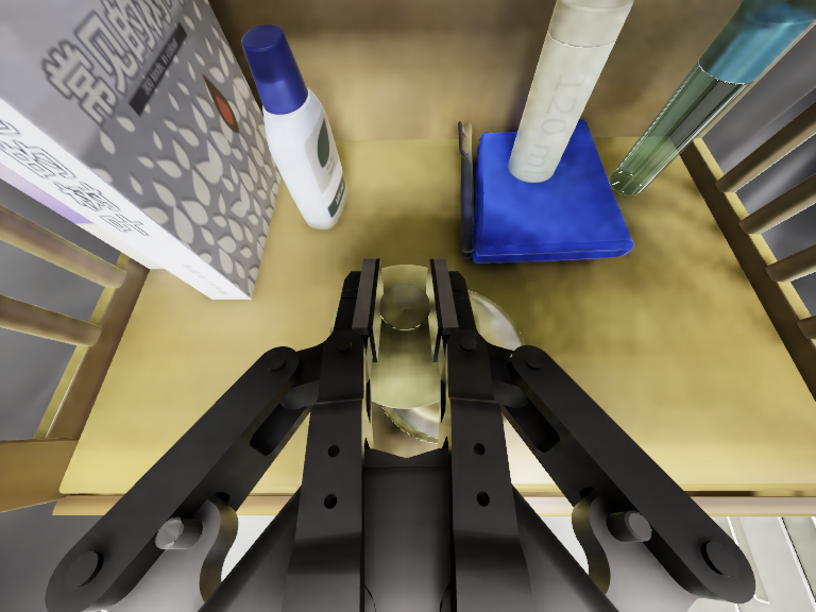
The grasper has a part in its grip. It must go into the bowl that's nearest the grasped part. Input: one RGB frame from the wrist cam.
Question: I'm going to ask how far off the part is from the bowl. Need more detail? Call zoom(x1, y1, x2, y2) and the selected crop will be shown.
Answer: zoom(210, 90, 620, 500)
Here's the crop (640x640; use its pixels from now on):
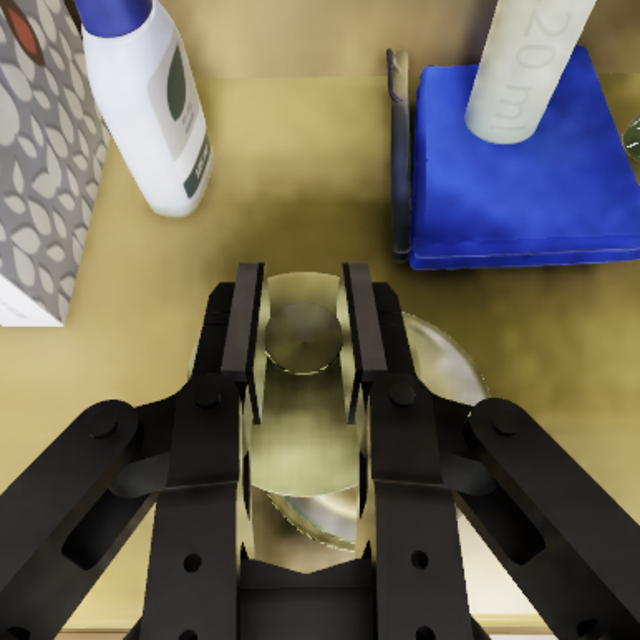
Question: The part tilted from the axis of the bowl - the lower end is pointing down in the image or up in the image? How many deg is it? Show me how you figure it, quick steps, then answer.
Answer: Lower end at [304, 373]
20 mm back along its center line: [303, 348]
If it were straight, that would be at [302, 350]
The difference has a component of 1.2 px up in the image
At about 3.34 px/mm, that's 1.2 / 3.34 = 0.4 mm
Its top leans asin(0.4 / 20) = 1° that way, so its lower end points down in the image
Answer: 1° down
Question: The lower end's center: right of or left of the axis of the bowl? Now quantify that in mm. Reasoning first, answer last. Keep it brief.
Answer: Lower end at [304, 373], bowl at [372, 414]
Gap along the axis ≈ 29.4 mm
Pushed straight in, it lands at [306, 397]
Its miss has a component of 65.4 px left
Scale that way ≈ 2.65 px/mm
Offset = 65.4 / 2.65 = 24.7 mm
Answer: 24.7 mm left
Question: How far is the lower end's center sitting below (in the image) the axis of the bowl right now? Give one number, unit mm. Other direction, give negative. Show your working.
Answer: Lower end at [304, 373], bowl at [372, 414]
Gap along the axis ≈ 29.4 mm
Pushed straight in, it lands at [306, 397]
Its miss has a component of 17.0 px up in the image
Scale that way ≈ 2.59 px/mm
Offset = 17.0 / 2.59 = 6.6 mm
Answer: -6.6
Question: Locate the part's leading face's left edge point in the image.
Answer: [188, 373]
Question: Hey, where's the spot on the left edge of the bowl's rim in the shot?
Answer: [260, 414]
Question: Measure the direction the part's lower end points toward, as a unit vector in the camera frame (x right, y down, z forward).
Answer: [0.00, 0.41, 0.91]
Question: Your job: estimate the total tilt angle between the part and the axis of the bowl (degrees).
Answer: 1
